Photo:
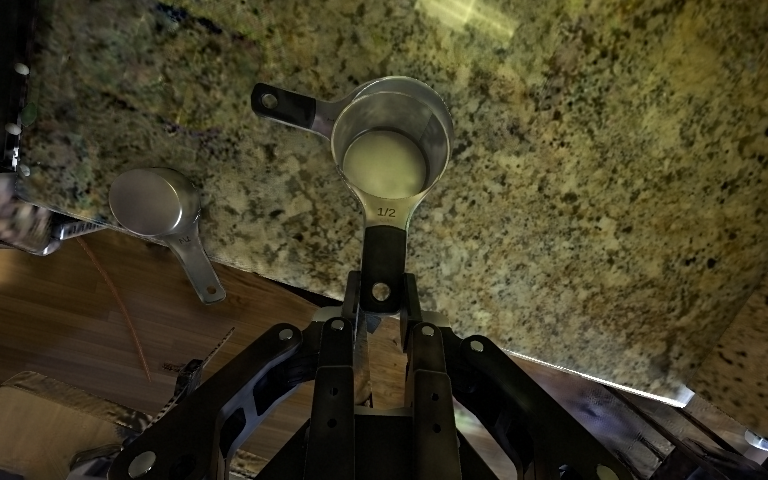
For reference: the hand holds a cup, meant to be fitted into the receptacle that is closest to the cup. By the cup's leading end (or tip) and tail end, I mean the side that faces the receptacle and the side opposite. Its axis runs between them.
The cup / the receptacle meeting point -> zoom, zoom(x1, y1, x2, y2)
zoom(260, 0, 540, 280)
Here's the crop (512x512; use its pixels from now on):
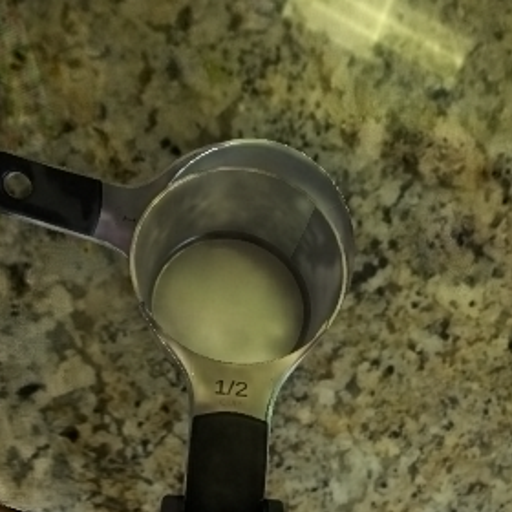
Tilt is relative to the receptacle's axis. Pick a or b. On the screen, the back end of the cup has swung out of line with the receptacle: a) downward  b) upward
b
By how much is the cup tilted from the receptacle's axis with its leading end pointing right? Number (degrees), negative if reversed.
-0.3
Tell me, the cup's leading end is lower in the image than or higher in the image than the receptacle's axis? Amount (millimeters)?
lower, 20.5 mm
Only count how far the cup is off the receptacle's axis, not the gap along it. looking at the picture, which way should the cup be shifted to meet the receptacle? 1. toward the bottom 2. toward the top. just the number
2
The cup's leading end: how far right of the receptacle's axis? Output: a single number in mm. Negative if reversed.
-10.6
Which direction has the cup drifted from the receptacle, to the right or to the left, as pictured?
It has drifted to the left.
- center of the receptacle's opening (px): (251, 256)
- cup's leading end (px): (229, 308)
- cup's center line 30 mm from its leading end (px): (238, 270)
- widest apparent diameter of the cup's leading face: 164 px
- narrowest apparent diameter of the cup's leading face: 151 px
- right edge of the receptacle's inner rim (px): (352, 257)
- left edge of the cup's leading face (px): (147, 308)
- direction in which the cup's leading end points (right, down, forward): [-0.10, 0.19, 0.98]
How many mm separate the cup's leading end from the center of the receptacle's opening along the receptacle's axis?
Unclear from nearly end-on: about 2 to 25 mm. A side view would settle it.
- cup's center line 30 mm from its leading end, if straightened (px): (239, 309)
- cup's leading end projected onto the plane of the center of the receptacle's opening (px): (225, 307)
